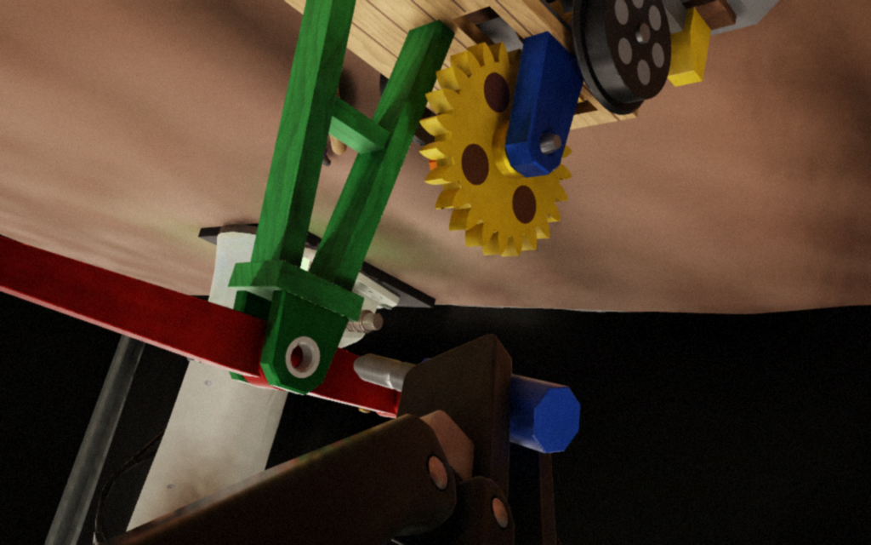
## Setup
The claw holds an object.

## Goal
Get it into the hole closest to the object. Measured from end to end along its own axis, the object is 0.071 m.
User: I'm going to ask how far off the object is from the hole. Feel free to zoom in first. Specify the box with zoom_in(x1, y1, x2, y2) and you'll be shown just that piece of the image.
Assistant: zoom_in(210, 260, 420, 470)
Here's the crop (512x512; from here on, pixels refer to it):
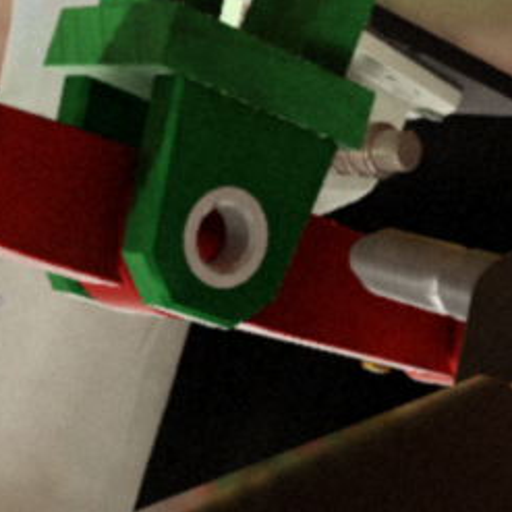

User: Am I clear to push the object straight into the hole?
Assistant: Not yet. Swing the object's rear end 5 degrees up in the image and 8 degrees farther from the camera, pivoting on its leading end. Shift the object 0.7 mm up in the image and 2.2 mm farther from the camera. Then guide it straight in.

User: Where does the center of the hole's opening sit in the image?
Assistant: (225, 237)

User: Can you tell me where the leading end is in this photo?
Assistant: (367, 256)

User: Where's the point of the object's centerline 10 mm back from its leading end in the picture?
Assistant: (416, 270)

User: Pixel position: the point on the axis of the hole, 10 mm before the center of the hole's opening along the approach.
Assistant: (276, 242)

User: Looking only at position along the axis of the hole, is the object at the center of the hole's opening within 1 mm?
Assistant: No

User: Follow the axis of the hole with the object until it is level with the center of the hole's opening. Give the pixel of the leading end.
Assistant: (209, 241)
